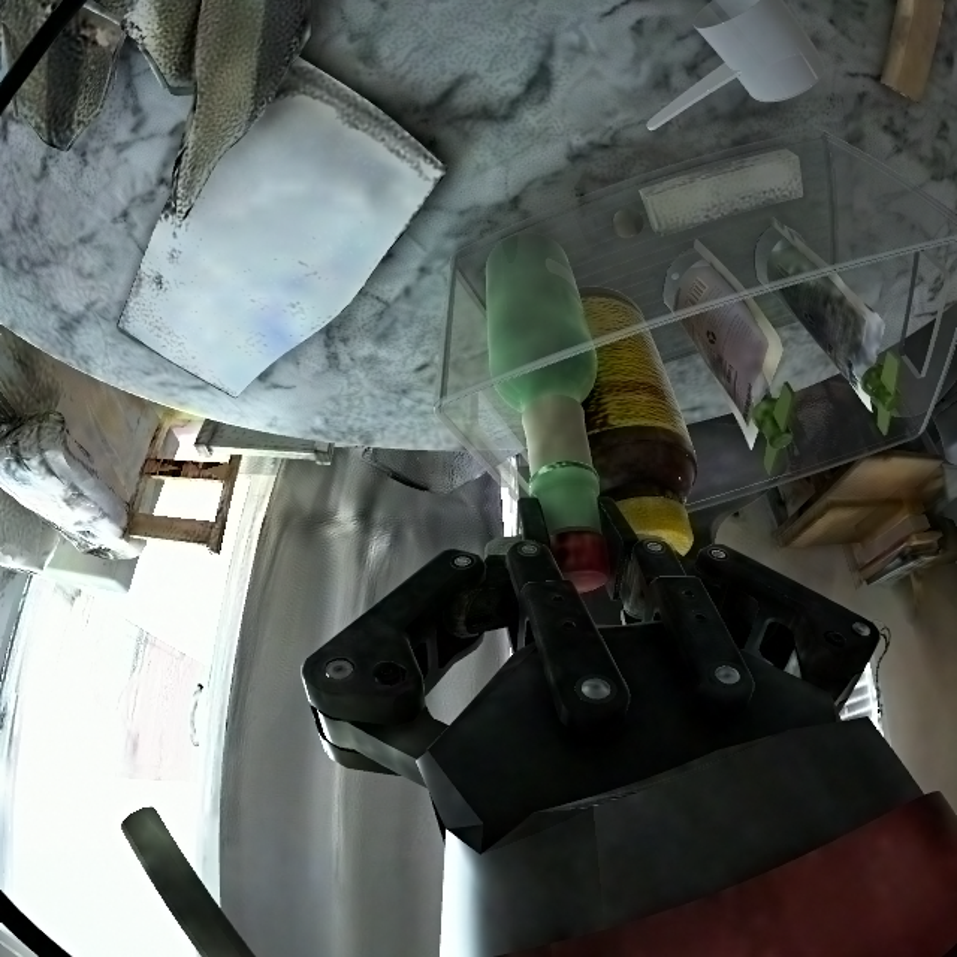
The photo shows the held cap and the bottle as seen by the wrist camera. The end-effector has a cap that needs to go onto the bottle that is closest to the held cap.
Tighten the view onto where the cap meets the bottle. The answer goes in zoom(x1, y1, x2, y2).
zoom(490, 460, 640, 610)
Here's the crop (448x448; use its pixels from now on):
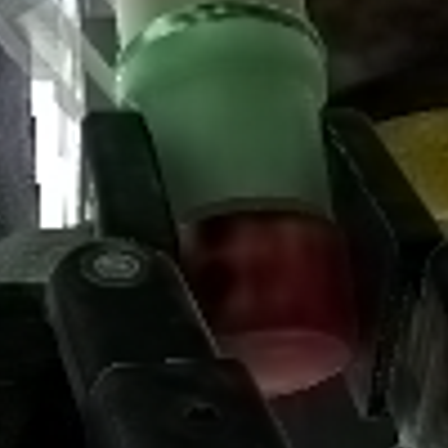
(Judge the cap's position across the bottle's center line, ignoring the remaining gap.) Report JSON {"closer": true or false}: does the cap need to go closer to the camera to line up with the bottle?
{"closer": false}
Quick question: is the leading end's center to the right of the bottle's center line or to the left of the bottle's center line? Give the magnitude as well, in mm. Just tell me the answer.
Left, 0.2 mm
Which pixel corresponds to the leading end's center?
(241, 256)
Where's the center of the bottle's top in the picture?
(242, 242)
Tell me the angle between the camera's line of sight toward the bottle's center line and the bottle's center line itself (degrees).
64 degrees
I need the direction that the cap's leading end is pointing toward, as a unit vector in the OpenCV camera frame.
[-0.02, -0.83, 0.56]
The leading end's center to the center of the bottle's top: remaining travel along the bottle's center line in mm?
2.9 mm
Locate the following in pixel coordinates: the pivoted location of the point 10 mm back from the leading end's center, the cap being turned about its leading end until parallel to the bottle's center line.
(251, 338)
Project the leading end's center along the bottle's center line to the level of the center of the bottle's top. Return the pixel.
(239, 233)
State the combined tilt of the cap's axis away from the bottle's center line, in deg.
1 degree
